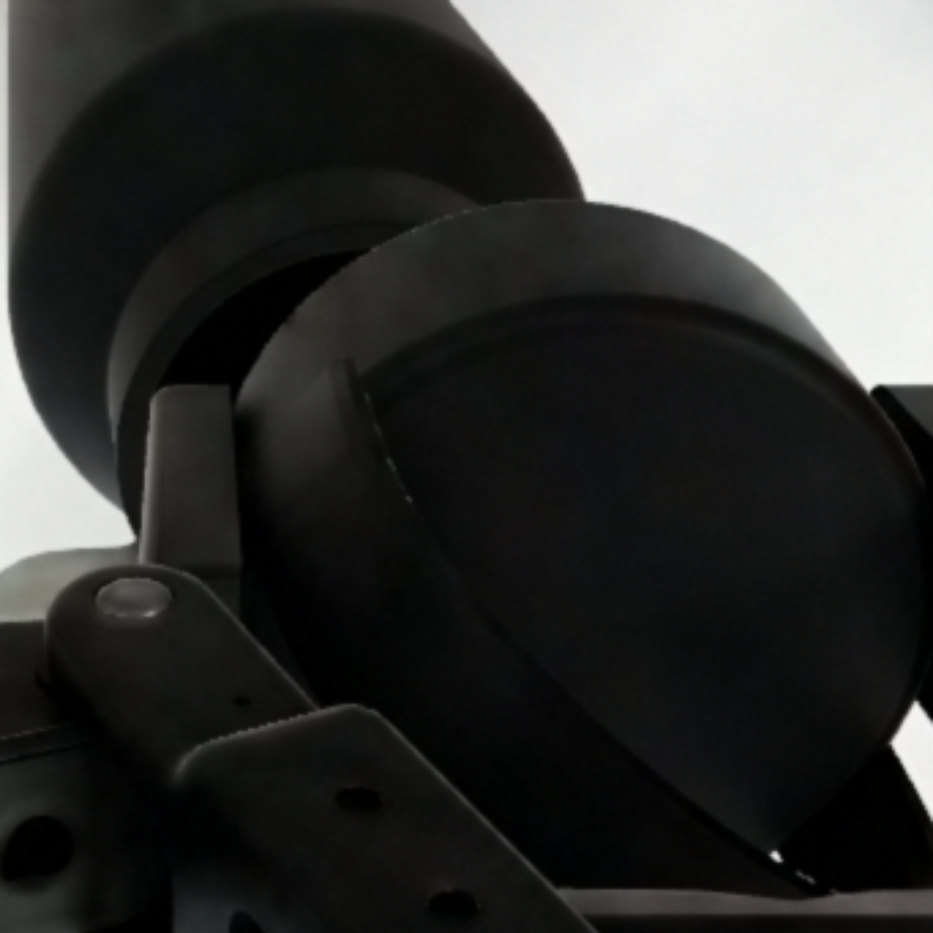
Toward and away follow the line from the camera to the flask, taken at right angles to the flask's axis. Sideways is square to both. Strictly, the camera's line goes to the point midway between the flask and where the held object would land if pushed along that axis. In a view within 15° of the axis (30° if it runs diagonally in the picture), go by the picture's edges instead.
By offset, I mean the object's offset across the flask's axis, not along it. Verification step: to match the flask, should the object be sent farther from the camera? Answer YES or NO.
YES
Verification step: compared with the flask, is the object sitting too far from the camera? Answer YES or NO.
NO
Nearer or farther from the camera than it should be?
nearer
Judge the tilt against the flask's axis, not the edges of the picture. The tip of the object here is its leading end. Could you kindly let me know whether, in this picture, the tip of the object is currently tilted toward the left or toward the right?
The tip is tilted toward the right.
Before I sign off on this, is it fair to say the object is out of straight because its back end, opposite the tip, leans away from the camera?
No
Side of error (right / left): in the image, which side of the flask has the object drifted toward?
Right
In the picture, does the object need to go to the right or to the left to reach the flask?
It needs to go to the left.
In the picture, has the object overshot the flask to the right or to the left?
It has overshot to the right.
